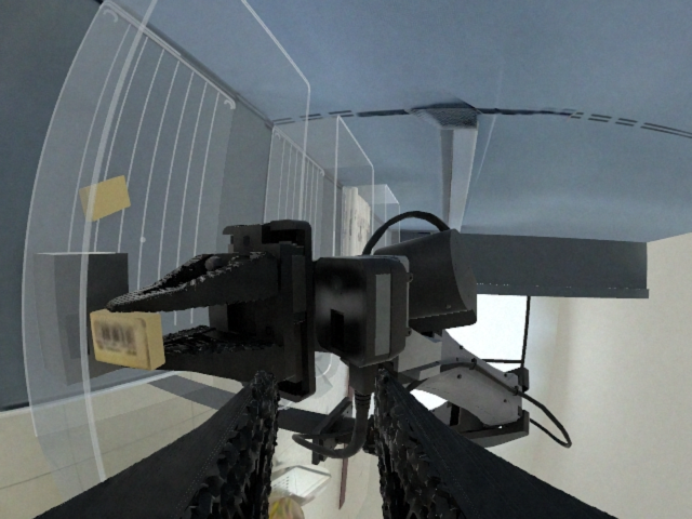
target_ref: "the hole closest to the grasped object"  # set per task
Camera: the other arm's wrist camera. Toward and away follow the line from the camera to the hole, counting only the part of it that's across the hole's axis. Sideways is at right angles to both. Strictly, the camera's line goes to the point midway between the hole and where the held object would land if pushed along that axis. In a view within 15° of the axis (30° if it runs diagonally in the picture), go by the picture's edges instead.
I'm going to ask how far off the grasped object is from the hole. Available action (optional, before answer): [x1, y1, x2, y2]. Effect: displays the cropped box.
[0, 210, 190, 400]
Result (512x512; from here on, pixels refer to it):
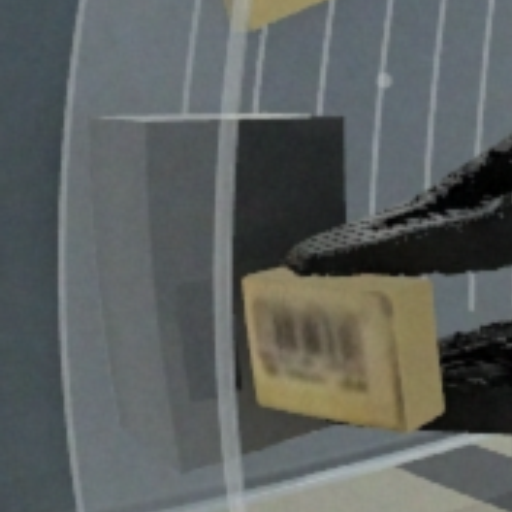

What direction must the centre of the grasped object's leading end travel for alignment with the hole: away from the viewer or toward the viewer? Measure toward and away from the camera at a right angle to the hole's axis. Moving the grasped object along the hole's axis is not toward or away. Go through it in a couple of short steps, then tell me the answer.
Leading end at x=268, y=335, hole at x=209, y=339
Gap along the axis ≈ 33.7 mm
Pushed straight in, it lands at x=185, y=300
Its miss has a component of 34.9 px toward the viewer
Scale that way ≈ 4.39 px/mm
Offset = 34.9 / 4.39 = 7.9 mm
=> Away

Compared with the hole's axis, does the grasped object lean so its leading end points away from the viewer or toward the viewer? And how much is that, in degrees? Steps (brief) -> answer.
Leading end at x=268, y=335
30 mm back along its center line: x=409, y=355
If it were straight, that would be at x=373, y=374
The difference has a component of 34.0 px away from the viewer
At about 5.24 px/mm, that's 34.0 / 5.24 = 6.5 mm
Its tail end leans asin(6.5 / 30) = 13° that way, so its leading end points toward the viewer
=> Toward, 13 degrees

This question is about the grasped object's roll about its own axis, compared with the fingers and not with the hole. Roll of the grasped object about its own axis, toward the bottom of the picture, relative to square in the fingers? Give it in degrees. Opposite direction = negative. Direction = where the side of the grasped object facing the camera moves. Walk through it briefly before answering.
Across its leading end, its midline runs from x=261, y=270 to x=277, y=397
Square in the fingers, that would run from x=261, y=270 to x=277, y=397
So it's rolled about 0°
=> 0

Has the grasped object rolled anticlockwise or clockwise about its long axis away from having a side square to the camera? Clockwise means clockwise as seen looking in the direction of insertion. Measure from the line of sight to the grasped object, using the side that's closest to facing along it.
Anticlockwise

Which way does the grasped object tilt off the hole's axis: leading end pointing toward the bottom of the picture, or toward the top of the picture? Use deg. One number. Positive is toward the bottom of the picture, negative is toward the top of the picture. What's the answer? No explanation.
9

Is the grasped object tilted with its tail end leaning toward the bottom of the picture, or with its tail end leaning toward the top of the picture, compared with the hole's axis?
Up

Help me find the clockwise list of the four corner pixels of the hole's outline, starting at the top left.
x=175, y=284, x=230, y=275, x=243, y=390, x=190, y=404

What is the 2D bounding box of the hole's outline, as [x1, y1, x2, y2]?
[175, 275, 243, 404]

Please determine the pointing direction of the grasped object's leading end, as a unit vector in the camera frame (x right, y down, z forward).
[-1.00, 0.00, 0.04]
